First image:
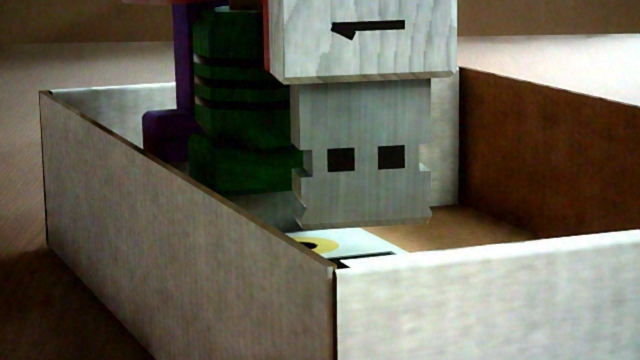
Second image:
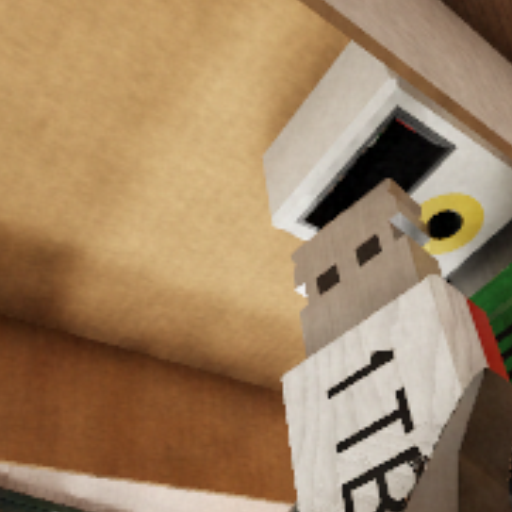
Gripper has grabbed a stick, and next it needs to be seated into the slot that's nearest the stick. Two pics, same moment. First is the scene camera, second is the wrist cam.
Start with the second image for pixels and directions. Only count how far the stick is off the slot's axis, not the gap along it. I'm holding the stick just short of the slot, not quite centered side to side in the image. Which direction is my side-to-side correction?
Rightward.
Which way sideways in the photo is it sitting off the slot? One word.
left
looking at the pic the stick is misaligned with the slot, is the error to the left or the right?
to the left
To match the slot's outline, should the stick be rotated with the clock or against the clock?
against
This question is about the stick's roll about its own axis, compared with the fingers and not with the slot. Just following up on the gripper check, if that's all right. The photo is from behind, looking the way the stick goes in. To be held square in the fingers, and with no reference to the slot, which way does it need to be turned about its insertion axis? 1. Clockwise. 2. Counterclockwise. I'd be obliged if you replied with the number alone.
2
